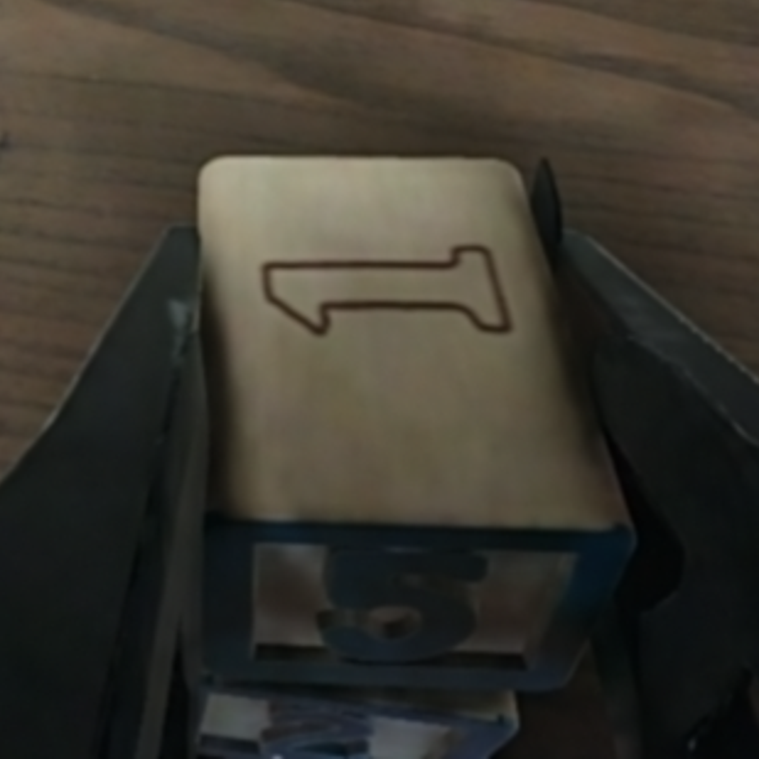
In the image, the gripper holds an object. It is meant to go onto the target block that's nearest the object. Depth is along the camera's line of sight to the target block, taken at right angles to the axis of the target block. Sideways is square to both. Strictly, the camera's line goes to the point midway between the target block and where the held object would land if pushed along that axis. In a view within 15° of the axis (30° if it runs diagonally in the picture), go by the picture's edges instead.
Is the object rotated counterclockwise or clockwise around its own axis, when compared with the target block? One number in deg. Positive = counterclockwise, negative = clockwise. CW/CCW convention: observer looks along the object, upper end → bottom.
3

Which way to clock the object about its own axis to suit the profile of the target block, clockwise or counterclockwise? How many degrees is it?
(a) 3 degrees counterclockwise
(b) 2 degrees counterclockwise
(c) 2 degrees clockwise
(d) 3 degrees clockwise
d

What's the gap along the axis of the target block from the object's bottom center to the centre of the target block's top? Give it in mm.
3.7 mm

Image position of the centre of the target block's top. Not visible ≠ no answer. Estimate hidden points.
(346, 499)

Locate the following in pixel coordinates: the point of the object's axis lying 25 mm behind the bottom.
(378, 343)

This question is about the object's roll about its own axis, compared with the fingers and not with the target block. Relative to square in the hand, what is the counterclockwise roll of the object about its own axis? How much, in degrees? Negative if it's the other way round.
2

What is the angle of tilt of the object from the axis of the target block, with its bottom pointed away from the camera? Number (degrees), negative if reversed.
-2

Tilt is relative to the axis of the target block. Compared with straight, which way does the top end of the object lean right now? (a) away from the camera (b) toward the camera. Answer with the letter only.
a

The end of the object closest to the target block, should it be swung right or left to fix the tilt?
It should be swung left.

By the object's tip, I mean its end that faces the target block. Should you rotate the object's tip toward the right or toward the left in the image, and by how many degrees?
Toward the left, 6°

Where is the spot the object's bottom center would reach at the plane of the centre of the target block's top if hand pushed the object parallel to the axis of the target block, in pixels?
(352, 499)

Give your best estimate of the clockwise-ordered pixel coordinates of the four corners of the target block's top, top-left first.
(214, 326), (466, 356), (520, 729), (192, 682)

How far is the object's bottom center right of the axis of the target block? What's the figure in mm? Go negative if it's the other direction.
0.6

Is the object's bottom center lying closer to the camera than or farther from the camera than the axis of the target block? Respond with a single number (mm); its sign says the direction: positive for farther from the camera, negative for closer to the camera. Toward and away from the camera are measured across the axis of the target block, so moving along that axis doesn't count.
0.4

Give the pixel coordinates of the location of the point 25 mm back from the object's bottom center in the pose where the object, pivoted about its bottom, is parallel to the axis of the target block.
(406, 370)

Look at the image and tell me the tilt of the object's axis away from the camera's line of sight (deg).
24 degrees

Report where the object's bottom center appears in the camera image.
(358, 485)

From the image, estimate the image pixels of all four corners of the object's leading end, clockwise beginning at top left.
(208, 330), (476, 335), (561, 695), (204, 681)

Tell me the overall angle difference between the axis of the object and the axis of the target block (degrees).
7 degrees
